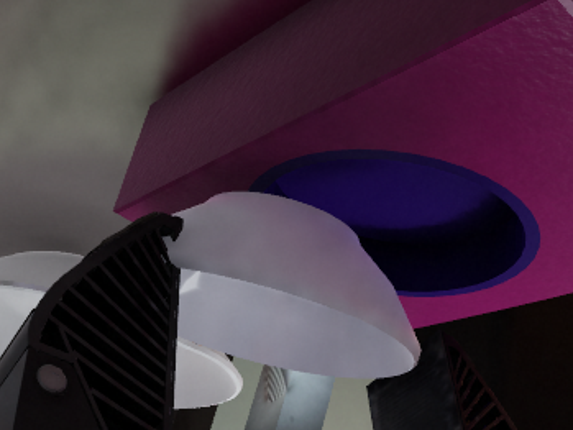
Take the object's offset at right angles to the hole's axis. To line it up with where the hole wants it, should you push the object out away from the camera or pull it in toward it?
Push out

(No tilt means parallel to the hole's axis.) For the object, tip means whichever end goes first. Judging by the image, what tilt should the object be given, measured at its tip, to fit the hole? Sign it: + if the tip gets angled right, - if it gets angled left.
-3°

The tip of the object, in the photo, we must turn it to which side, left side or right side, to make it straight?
left

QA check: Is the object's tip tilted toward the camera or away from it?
The tip is tilted 6° toward the camera.

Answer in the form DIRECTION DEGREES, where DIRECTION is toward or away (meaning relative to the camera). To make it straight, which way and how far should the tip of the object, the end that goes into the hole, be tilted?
away 6

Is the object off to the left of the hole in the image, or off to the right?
It's off to the left.

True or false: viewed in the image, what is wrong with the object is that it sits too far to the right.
False
